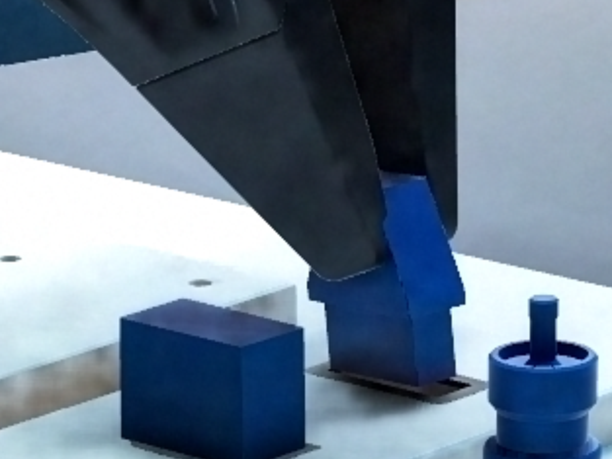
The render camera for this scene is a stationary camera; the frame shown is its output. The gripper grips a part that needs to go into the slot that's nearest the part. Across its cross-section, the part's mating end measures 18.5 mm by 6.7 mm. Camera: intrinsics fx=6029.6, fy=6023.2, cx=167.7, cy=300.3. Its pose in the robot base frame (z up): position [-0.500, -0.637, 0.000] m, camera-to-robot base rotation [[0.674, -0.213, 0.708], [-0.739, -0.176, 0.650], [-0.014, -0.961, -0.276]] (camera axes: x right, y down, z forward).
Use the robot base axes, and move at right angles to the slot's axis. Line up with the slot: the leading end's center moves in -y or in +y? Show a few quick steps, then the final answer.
Move right ≈ 0.9 mm, along [0.65, -0.76, 0.00]
Move away from the camera ≈ 2.4 mm, along [0.76, 0.65, 0.00]
y: 0.9 × -0.76 + 2.4 × 0.65 = 0.9 mm
Answer: +y
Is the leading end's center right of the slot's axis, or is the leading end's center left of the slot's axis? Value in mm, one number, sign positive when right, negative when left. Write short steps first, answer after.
Leading end at (393, 372), slot at (399, 377)
Gap along the axis ≈ 1.4 mm
Pushed straight in, it lands at (393, 382)
Its miss has a component of 6.5 px left
Scale that way ≈ 7.61 px/mm
Offset = 6.5 / 7.61 = 0.9 mm
Answer: -0.9
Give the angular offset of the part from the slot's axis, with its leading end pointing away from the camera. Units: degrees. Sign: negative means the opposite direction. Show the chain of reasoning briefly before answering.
If it were straight, the part would be seen about 73° from end-on
It's seen about 76° from end-on
Its rear end leans 76 - 73 = 3° away from the camera, so its leading end points toward the camera
Answer: -3
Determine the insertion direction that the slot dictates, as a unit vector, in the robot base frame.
[0.00, 0.00, -1.00]
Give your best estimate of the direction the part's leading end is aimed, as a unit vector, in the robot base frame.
[0.02, -0.10, -1.00]
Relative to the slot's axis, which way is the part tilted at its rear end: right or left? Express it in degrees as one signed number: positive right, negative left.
-5
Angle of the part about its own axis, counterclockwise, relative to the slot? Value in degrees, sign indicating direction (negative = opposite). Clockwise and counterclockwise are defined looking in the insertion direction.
-11
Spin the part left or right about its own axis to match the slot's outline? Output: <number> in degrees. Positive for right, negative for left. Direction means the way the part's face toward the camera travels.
11
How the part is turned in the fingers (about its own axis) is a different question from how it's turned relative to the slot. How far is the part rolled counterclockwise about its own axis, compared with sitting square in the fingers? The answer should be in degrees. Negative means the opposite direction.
-11
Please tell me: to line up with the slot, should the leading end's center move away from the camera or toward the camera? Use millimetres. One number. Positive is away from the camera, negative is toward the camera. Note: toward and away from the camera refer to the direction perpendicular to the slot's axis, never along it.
2.4
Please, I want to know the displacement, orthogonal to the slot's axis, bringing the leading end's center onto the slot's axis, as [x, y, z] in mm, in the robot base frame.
[2.4, 0.9, 0.0]
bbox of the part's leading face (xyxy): [329, 358, 457, 387]
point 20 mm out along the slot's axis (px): (399, 231)
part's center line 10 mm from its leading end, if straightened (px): (392, 299)
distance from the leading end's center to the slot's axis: 2.6 mm
